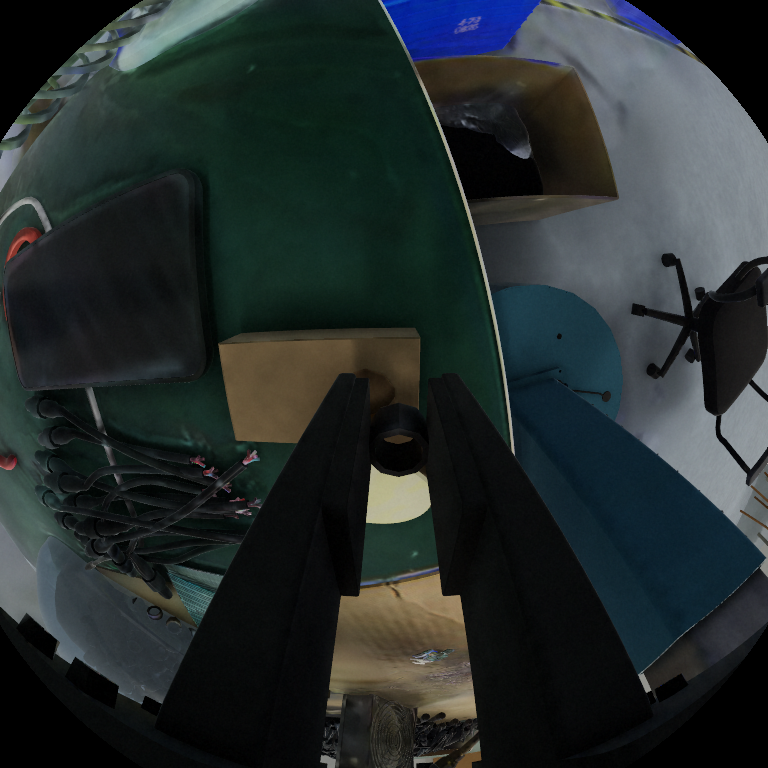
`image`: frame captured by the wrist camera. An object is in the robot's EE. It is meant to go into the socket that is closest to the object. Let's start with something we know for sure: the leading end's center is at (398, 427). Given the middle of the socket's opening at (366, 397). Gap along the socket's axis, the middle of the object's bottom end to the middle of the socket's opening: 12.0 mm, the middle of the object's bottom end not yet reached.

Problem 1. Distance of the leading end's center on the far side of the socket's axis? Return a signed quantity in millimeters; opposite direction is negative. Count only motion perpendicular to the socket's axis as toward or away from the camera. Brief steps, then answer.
Leading end at (398, 427), socket at (366, 397)
Gap along the axis ≈ 12.0 mm
Pushed straight in, it lands at (396, 408)
Its miss has a component of 9.2 px to the far side
Scale that way ≈ 3.2 px/mm
Offset = 9.2 / 3.2 = 2.9 mm
=> +2.9
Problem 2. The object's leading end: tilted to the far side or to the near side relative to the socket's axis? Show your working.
If it were straight, the object would be seen about 27° from end-on
It's seen about 35° from end-on
Its back end leans 35 - 27 = 8° to the far side, so its leading end points to the near side
=> near side
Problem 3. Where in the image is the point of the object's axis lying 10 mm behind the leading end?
(398, 452)
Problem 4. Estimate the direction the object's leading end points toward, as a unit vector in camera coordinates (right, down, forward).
[0.02, -0.46, 0.89]
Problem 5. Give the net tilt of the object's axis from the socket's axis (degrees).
8
